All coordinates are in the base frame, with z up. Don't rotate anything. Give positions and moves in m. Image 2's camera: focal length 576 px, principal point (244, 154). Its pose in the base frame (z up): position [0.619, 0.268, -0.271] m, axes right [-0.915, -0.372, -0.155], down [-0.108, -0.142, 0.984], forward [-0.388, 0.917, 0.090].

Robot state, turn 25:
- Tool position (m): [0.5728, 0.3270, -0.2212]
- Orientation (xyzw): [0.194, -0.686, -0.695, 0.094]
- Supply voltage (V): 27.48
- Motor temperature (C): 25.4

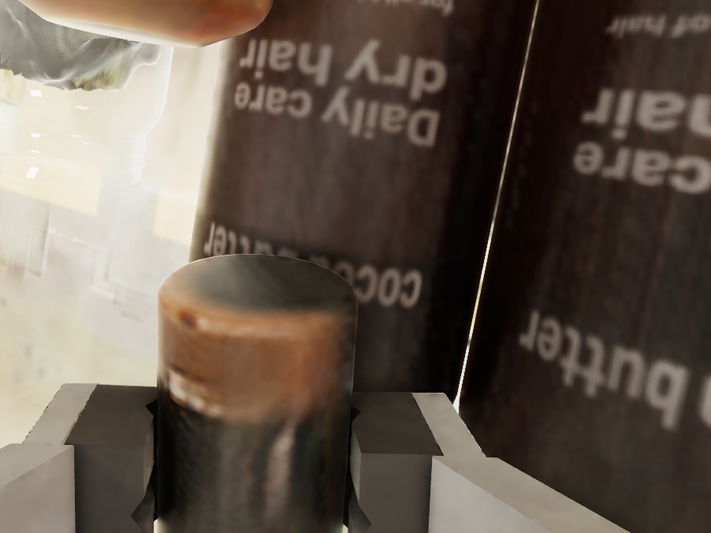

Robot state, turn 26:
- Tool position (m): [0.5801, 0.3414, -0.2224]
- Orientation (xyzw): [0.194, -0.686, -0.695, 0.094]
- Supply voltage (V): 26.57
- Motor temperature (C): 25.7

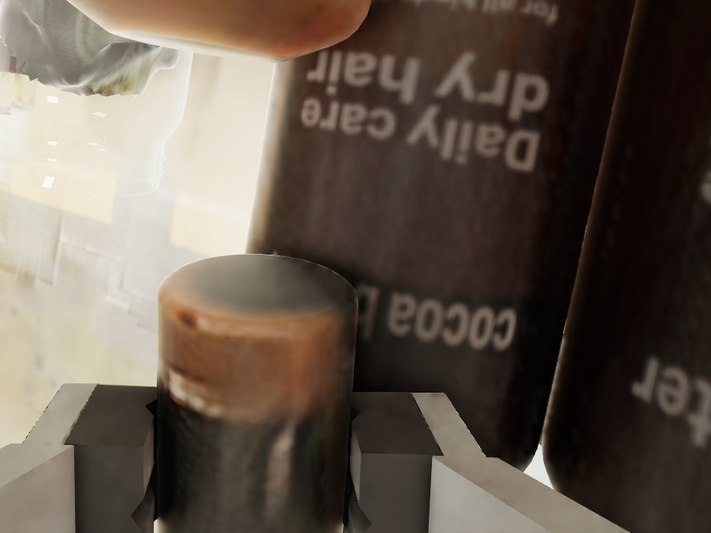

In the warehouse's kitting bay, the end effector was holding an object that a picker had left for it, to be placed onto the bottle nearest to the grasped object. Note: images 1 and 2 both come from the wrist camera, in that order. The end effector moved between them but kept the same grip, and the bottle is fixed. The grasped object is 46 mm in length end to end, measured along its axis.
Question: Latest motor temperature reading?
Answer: 25.7 C

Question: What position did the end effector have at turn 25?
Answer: [0.5728, 0.3270, -0.2212]

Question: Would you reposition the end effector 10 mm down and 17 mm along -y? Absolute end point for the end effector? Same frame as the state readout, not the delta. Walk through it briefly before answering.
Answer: Now at [0.5801, 0.3414, -0.2224]
Move by [0.0000, -0.0170, -0.0100]
x: 0.5801 + 0.0000 = 0.5801
y: 0.3414 - 0.0170 = 0.3244
z: -0.2224 - 0.0100 = -0.2324
Answer: [0.5801, 0.3244, -0.2324]
